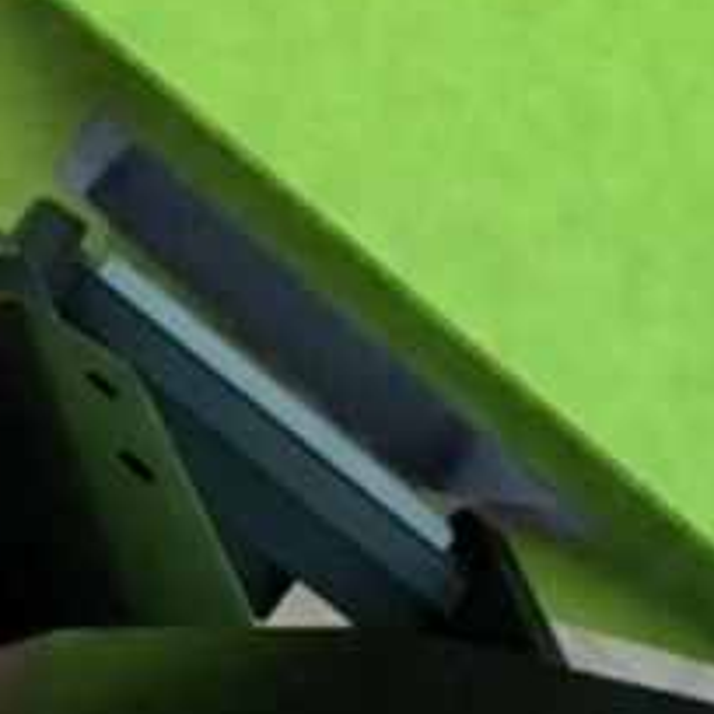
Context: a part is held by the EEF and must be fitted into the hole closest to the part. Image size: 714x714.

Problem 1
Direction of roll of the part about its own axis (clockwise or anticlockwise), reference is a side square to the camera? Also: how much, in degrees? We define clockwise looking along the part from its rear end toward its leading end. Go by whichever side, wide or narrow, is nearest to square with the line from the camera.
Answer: 12 degrees clockwise
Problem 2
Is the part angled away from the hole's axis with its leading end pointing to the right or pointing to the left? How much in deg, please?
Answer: 1 degree right
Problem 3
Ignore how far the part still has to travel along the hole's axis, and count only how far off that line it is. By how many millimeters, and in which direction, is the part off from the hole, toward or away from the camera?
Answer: 4.2 mm away from the camera
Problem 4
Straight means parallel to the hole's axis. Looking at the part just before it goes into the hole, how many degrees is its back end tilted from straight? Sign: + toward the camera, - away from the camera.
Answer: -12°
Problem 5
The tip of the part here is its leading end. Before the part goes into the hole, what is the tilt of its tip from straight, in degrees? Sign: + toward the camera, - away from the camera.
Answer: +12°
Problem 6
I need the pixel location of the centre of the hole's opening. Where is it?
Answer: (297, 335)
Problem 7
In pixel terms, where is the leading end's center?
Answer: (268, 372)
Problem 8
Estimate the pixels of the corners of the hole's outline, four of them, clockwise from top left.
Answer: (131, 140), (568, 509), (432, 494), (80, 195)
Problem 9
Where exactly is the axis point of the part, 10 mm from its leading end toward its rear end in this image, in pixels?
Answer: (211, 448)
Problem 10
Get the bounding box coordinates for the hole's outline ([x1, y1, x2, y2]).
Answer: [80, 140, 568, 509]
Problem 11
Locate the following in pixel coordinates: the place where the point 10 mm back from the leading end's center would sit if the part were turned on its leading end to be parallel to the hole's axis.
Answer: (212, 448)
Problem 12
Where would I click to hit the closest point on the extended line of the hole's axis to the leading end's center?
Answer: (273, 367)
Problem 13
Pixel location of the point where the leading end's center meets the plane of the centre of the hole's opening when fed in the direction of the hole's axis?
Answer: (291, 341)
